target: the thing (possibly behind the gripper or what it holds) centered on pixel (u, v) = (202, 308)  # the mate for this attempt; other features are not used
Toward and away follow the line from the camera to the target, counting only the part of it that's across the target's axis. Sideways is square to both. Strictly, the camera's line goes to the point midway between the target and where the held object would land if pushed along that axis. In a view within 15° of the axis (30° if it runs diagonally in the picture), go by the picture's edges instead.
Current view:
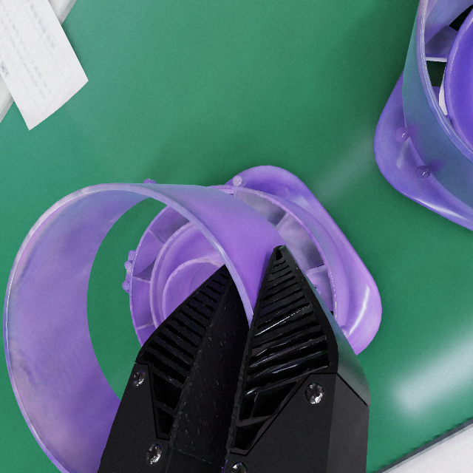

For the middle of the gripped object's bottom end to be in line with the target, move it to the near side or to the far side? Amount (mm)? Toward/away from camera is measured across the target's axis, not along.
6 mm to the near side

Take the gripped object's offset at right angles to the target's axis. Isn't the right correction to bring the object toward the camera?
Yes

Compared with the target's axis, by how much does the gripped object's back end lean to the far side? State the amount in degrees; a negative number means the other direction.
-1

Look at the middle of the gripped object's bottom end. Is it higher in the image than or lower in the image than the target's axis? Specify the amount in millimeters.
0 mm

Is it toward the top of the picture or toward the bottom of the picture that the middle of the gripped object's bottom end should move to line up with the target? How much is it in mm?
0 mm
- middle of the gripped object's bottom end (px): (182, 316)
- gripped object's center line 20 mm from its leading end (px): (157, 326)
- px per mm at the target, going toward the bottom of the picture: 2.0
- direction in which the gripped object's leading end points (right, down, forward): [0.41, -0.02, 0.91]
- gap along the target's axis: 11 mm
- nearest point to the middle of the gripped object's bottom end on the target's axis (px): (191, 312)
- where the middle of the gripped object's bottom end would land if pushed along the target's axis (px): (193, 311)
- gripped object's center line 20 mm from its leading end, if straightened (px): (156, 327)
